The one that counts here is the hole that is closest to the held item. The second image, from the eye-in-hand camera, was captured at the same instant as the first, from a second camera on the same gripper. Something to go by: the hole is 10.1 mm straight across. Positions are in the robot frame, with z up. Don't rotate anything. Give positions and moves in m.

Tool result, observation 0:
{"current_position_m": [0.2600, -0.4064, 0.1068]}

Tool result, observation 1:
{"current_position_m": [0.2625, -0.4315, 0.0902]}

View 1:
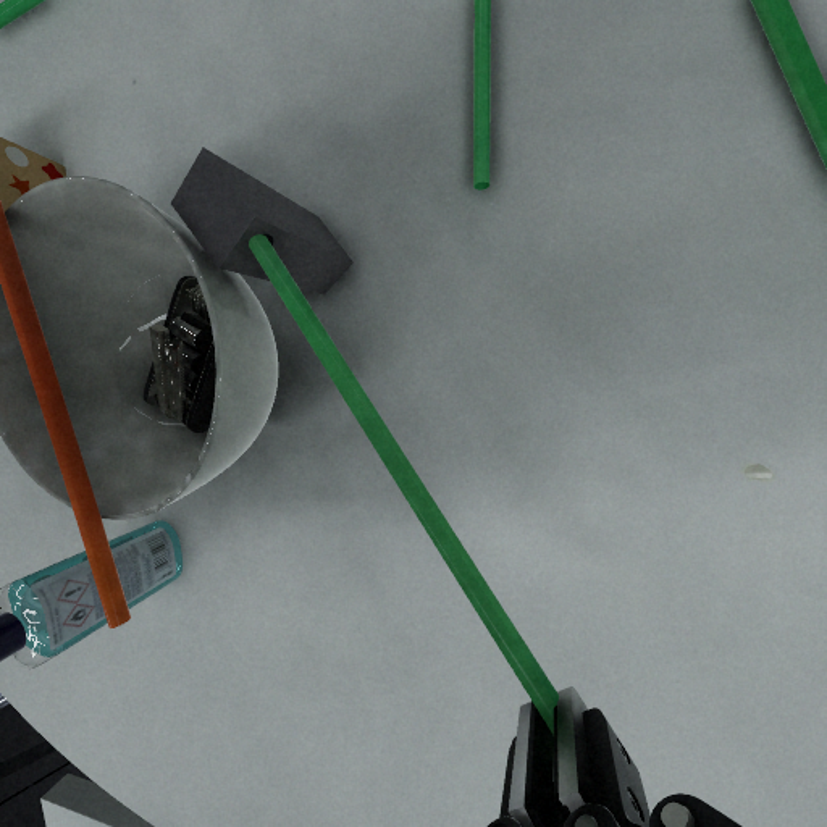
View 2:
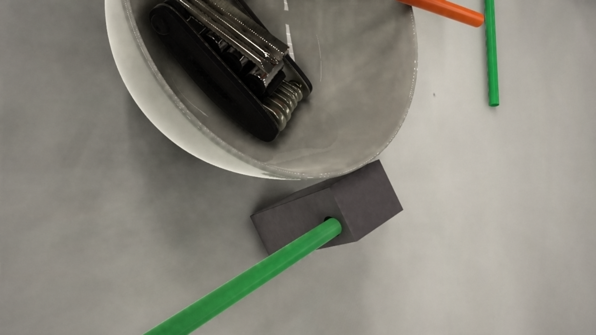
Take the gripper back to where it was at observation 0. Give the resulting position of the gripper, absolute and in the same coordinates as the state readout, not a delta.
[0.2600, -0.4064, 0.1068]
